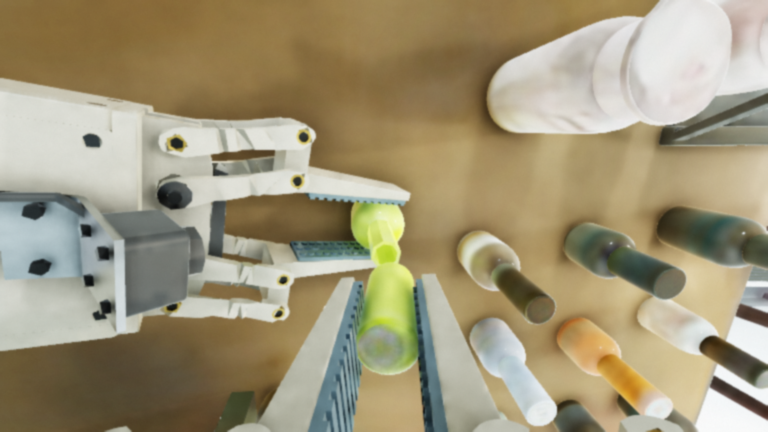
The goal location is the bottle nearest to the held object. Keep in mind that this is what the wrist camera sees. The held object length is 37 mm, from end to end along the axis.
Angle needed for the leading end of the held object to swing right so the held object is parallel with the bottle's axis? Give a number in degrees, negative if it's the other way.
-8
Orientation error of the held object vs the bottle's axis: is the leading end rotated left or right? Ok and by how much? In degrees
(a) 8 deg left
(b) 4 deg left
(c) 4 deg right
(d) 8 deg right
d
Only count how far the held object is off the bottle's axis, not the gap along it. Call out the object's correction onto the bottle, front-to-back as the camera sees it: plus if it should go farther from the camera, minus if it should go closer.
-3 mm
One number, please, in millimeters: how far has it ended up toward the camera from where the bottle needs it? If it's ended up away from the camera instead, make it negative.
-3 mm
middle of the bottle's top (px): (385, 255)
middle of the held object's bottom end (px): (391, 282)
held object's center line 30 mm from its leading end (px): (388, 333)
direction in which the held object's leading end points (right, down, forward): [0.05, -0.27, 0.96]
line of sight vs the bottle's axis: 23 deg
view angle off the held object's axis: 28 deg
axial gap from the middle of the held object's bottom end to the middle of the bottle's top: 18 mm
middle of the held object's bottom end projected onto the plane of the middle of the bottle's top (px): (385, 262)
